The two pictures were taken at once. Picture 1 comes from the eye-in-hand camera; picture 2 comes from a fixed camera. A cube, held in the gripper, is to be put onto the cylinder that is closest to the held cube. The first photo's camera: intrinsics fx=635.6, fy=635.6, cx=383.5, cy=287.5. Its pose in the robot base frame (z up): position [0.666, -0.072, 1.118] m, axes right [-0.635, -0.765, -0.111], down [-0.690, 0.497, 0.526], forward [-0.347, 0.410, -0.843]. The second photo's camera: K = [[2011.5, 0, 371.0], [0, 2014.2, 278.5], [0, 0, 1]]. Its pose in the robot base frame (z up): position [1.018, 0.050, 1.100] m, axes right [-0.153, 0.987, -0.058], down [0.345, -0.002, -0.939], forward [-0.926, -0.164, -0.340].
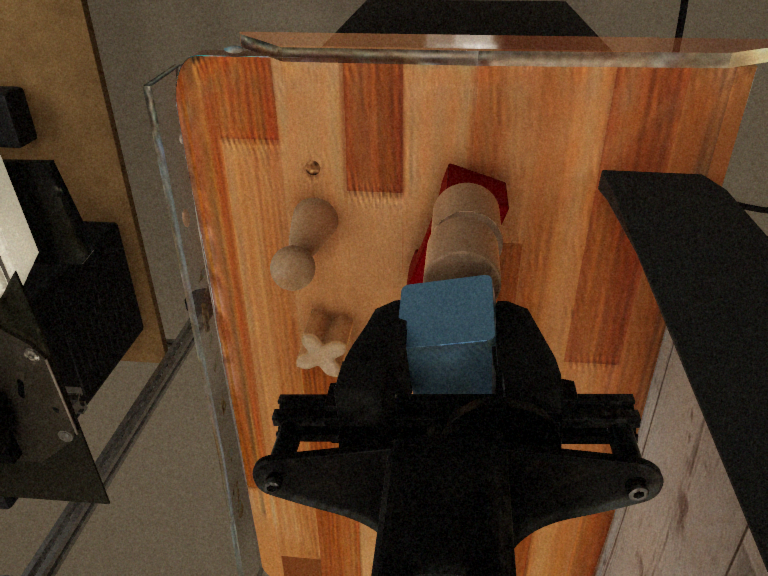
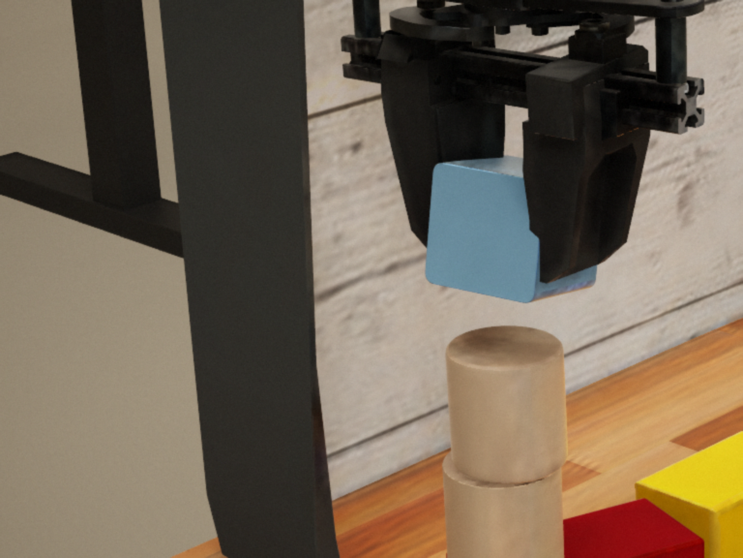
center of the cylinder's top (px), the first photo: (461,286)
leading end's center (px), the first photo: (453,310)
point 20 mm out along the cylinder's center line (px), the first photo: (461,317)
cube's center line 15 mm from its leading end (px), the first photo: (453,342)
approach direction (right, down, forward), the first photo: [0.11, -0.53, 0.84]
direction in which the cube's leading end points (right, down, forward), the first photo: [0.08, -0.68, 0.72]
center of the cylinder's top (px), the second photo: (503,344)
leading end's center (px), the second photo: (510,285)
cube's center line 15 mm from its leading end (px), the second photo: (515,224)
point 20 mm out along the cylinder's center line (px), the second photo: (500,267)
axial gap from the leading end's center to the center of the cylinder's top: 15.8 mm
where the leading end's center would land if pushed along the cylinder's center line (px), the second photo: (512,347)
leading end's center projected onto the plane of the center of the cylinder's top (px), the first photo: (454,286)

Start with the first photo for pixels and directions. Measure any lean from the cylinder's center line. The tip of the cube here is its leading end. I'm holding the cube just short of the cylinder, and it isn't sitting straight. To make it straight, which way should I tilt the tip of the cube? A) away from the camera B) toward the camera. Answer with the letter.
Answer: A

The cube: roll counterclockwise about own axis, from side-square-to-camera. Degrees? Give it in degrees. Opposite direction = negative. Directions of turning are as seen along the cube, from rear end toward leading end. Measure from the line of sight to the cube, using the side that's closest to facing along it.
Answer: +10

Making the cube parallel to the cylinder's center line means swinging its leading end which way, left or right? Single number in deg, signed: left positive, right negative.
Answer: -1

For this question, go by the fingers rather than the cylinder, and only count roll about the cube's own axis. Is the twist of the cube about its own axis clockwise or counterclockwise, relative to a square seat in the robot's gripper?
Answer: counterclockwise

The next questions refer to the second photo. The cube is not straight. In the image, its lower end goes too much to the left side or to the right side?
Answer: left

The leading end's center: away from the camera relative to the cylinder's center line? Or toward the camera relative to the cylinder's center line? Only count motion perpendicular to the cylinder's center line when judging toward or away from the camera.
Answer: toward

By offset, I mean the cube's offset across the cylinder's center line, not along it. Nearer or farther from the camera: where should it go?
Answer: farther
